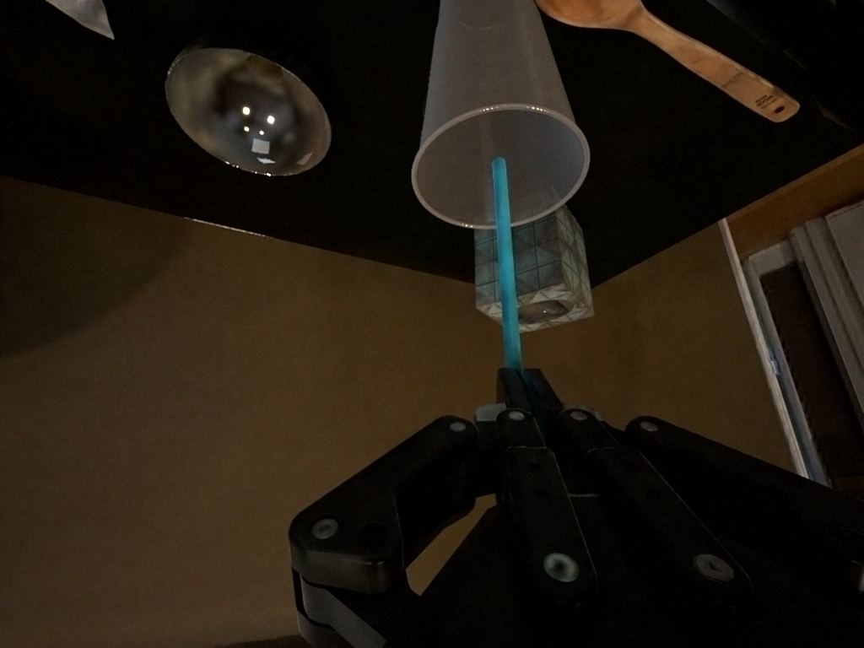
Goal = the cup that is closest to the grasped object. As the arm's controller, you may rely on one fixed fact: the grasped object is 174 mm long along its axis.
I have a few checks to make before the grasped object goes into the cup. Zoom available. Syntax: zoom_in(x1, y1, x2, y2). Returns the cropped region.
zoom_in(320, 0, 680, 360)
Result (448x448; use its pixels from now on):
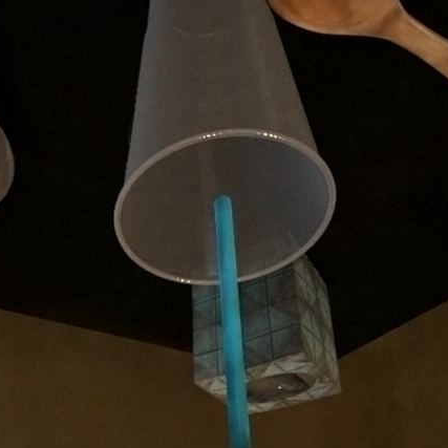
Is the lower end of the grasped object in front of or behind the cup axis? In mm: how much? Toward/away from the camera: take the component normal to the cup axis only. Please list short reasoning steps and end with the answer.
Leading end at (222, 200), cup at (221, 223)
Gap along the axis ≈ 1.4 mm
Pushed straight in, it lands at (222, 197)
Its miss has a component of 25.3 px toward the viewer
Scale that way ≈ 1.59 px/mm
Offset = 25.3 / 1.59 = 15.9 mm
Answer: 15.9 mm in front
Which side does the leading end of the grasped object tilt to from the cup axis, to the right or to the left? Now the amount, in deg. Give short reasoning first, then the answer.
Leading end at (222, 200)
50 mm back along its center line: (229, 300)
If it were straight, that would be at (230, 301)
The difference has a component of 0.6 px to the left
At about 2.62 px/mm, that's 0.6 / 2.62 = 0.2 mm
Its back end leans asin(0.2 / 50) = 0° that way
Answer: 0 deg
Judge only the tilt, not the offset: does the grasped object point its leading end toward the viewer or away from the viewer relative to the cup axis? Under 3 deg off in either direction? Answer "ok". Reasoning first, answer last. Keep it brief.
If it were straight, the grasped object would be seen about 48° from end-on
It's seen about 47° from end-on
Its back end leans 48 - 47 = 1° toward the viewer, so its leading end points away from the viewer
Answer: ok
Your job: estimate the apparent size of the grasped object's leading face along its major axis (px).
16
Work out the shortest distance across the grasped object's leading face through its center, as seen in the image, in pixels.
12
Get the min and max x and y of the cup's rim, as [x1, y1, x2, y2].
[119, 137, 329, 283]
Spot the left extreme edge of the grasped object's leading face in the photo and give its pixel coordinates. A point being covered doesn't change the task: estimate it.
(214, 201)
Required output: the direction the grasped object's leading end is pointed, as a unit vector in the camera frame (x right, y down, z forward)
[0.00, -0.93, 0.38]
